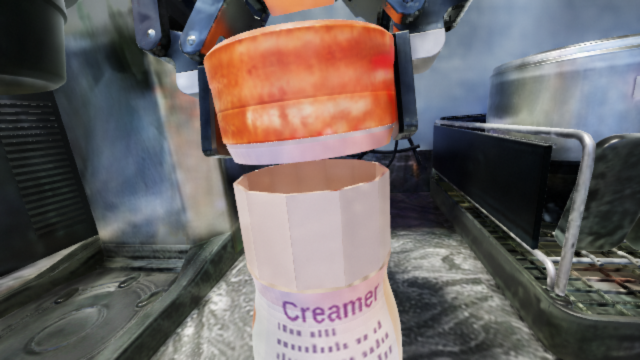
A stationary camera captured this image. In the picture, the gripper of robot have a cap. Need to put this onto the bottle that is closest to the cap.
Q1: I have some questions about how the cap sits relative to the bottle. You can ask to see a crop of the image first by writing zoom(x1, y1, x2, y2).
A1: zoom(130, 0, 430, 300)
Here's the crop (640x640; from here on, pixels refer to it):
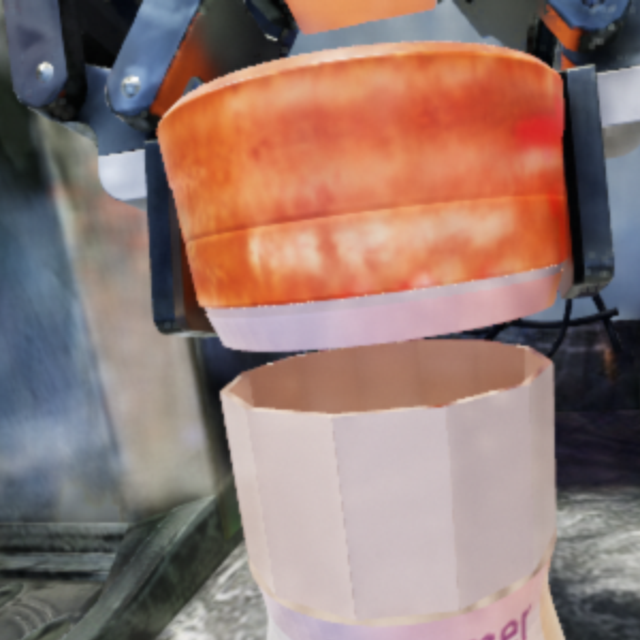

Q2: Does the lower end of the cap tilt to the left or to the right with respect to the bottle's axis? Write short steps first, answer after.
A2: Lower end at [389, 316]
30 mm back along its center line: [368, 160]
If it were straight, that would be at [375, 159]
The difference has a component of 6.3 px to the left
At about 5.25 px/mm, that's 6.3 / 5.25 = 1.2 mm
Its top leans asin(1.2 / 30) = 2° that way, so its lower end points to the right
Final answer: Right

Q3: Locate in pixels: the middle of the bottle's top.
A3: [387, 367]

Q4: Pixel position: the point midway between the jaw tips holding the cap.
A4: [386, 352]

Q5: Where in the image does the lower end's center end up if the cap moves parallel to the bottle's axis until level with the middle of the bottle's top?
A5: [393, 364]
